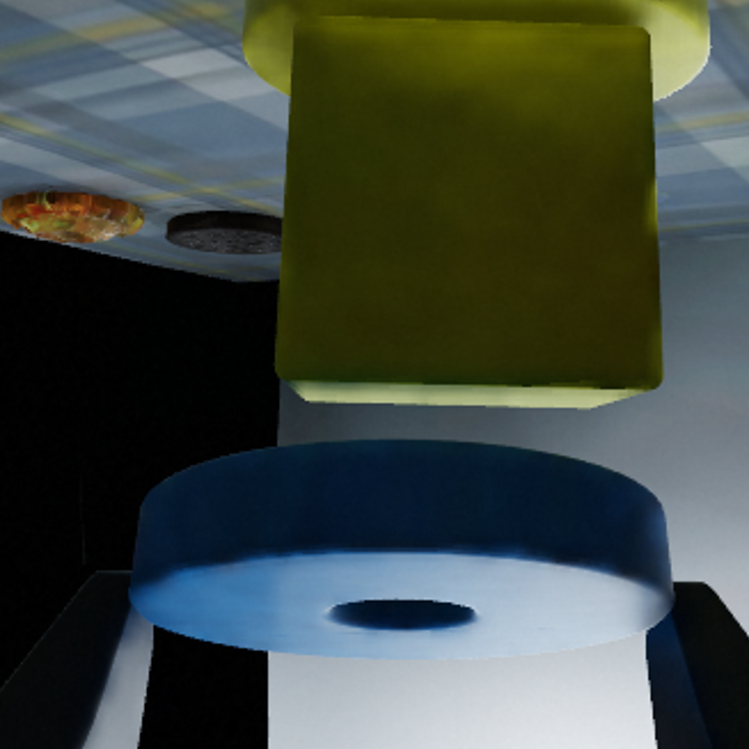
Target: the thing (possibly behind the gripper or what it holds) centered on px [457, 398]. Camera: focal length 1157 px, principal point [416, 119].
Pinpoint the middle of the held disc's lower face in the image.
[403, 519]
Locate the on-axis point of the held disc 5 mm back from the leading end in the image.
[402, 581]
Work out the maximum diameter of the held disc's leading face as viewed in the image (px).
522 px
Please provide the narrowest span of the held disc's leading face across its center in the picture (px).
142 px
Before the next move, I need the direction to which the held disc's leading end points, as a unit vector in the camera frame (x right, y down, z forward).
[0.01, -0.83, 0.55]
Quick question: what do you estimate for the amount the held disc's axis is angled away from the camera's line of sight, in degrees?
75 deg
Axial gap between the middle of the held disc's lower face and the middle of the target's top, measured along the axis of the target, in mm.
10.2 mm
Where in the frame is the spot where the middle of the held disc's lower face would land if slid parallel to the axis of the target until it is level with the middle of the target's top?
[405, 397]
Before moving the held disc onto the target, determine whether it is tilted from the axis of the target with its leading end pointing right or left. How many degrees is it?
left, 1 deg
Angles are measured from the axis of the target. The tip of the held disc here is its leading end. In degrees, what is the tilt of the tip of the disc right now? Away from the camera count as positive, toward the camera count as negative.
+16°
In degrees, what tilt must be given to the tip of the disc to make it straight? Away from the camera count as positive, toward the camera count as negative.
-16°
